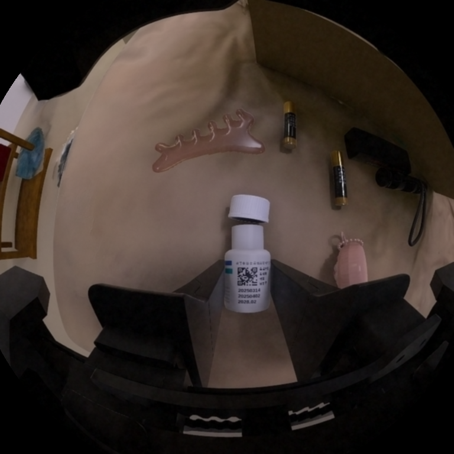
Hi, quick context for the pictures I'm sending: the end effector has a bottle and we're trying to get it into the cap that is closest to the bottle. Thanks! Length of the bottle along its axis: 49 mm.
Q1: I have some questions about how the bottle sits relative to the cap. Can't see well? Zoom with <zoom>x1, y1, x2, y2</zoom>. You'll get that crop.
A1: <zoom>200, 200, 340, 340</zoom>
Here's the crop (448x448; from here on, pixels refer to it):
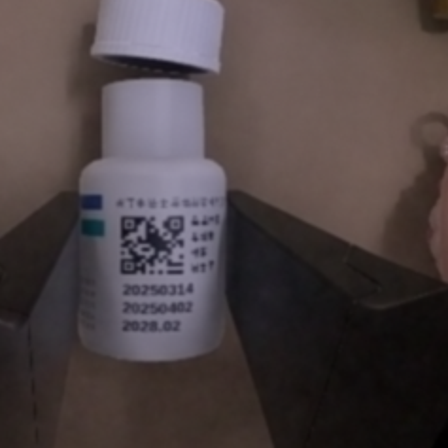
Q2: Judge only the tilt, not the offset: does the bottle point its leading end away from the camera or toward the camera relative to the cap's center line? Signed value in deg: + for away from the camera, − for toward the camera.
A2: 8.1
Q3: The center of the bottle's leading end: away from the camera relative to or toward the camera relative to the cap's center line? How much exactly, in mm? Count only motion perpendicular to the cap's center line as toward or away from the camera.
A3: Can't tell exactly from this view: probably between 9.0 mm toward and 7.0 mm away. A closer look or another angle would help.
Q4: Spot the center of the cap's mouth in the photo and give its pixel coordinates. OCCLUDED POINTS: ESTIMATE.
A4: (154, 65)
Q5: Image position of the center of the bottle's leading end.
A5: (152, 89)
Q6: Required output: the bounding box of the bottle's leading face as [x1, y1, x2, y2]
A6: [102, 78, 202, 97]
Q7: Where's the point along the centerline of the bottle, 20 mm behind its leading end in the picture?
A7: (152, 195)
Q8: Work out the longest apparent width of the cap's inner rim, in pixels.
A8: 111 px
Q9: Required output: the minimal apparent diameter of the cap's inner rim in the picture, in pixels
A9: 11 px
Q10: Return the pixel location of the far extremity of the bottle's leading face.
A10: (152, 97)
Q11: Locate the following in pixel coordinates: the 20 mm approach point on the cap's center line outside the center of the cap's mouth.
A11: (139, 169)
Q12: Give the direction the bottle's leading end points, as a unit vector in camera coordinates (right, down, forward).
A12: [0.01, -0.98, 0.19]
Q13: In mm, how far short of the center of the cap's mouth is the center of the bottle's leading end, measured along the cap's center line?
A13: 4.6 mm
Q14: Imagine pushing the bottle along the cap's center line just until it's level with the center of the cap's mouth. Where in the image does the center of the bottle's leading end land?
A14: (155, 65)
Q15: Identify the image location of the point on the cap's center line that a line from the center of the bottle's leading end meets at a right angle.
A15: (151, 89)
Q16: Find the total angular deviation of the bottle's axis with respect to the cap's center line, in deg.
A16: 11.8°
